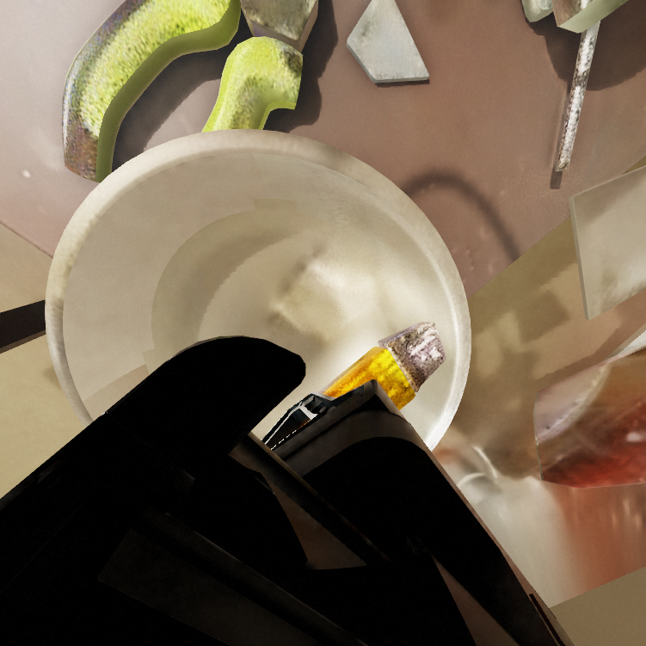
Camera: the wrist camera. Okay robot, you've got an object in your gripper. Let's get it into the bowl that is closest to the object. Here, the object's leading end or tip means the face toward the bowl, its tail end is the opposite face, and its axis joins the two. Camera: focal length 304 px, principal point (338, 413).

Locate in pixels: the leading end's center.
(351, 400)

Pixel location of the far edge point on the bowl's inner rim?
(296, 514)

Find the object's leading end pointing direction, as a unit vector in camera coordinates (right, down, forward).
[-0.20, -0.30, 0.93]

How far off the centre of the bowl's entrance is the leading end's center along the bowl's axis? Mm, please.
12.4 mm

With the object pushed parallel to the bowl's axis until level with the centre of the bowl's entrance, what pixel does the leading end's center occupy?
(347, 387)

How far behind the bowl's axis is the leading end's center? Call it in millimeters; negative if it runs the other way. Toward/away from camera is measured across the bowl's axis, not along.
-0.1

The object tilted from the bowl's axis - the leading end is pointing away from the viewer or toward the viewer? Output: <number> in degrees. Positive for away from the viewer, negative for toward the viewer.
+13.8

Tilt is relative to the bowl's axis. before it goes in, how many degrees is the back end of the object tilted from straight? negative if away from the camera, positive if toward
+13.8°

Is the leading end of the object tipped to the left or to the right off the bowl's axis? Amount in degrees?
left, 6.3°

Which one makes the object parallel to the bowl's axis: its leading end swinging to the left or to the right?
right
